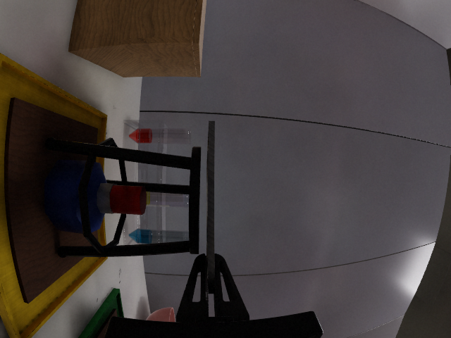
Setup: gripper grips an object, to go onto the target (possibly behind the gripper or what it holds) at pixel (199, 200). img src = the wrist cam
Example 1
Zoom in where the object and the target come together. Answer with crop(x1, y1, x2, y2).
crop(90, 20, 360, 290)
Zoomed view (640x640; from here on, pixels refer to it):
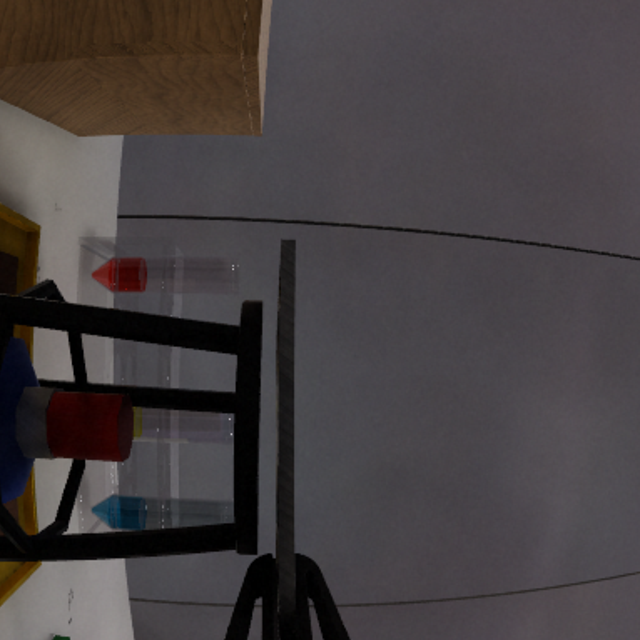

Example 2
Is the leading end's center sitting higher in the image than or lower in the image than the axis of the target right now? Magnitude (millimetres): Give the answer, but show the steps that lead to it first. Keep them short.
Leading end at (276, 447), target at (259, 427)
Gap along the axis ≈ 7.1 mm
Pushed straight on, it lands at (259, 447)
Its miss has a component of 19.3 px down in the image
Scale that way ≈ 2.58 px/mm
Offset = 19.3 / 2.58 = 7.5 mm
So: 7.5 mm lower

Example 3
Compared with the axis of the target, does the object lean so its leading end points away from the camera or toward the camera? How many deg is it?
1 degree away

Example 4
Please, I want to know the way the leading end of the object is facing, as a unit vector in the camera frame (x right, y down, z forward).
[-1.00, -0.01, -0.09]

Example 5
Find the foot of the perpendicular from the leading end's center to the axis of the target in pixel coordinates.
(278, 428)
